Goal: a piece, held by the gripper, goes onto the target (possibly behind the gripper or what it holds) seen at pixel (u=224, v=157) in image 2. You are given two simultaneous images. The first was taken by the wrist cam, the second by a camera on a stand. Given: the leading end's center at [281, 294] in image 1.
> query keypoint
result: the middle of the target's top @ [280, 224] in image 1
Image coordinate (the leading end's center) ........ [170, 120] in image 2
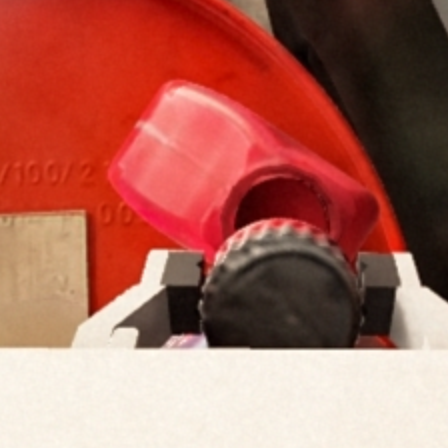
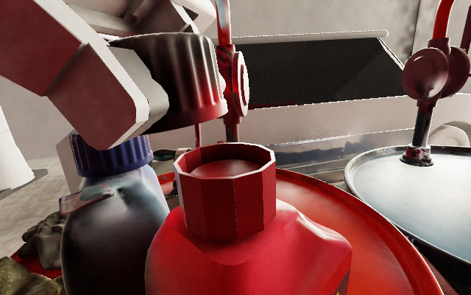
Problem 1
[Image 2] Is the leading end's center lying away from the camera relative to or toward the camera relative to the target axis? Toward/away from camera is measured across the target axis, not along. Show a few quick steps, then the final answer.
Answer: Leading end at [170, 120], target at [224, 157]
Gap along the axis ≈ 14.7 mm
Pushed straight on, it lands at [176, 156]
Its miss has a component of 6.7 px away from the camera
Scale that way ≈ 0.85 px/mm
Offset = 6.7 / 0.85 = 7.9 mm
So: Away
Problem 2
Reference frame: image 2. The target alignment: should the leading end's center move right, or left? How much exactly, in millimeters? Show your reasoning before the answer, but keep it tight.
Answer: Leading end at [170, 120], target at [224, 157]
Gap along the axis ≈ 14.7 mm
Pushed straight on, it lands at [176, 156]
Its miss has a component of 48.4 px left
Scale that way ≈ 2.58 px/mm
Offset = 48.4 / 2.58 = 18.8 mm
So: Right, 18.8 mm
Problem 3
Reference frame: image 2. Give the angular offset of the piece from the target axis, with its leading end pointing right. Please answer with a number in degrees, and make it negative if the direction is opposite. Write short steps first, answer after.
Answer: Leading end at [170, 120]
20 mm back along its center line: [157, 65]
If it were straight, that would be at [161, 64]
The difference has a component of 4.8 px left
At about 2.9 px/mm, that's 4.8 / 2.9 = 1.7 mm
Its back end leans asin(1.7 / 20) = 5° that way, so its leading end points right
So: 5
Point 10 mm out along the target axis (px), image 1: [280, 224]
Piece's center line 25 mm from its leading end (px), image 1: [281, 315]
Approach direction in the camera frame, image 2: [0.07, 0.95, 0.31]
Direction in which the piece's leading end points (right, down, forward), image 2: [0.15, 0.95, 0.29]
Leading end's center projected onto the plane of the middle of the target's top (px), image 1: [280, 288]
